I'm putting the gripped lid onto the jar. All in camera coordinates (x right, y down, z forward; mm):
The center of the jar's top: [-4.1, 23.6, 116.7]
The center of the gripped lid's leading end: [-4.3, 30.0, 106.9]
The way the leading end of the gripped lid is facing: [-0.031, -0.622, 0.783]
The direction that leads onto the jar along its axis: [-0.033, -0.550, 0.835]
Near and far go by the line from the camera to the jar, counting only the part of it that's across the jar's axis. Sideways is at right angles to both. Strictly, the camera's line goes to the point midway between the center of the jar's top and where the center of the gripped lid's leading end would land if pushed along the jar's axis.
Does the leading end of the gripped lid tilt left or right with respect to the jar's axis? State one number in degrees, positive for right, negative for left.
0

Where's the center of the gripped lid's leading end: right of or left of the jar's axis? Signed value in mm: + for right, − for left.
-1

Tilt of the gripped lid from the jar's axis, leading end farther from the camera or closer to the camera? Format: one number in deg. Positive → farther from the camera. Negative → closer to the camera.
-5
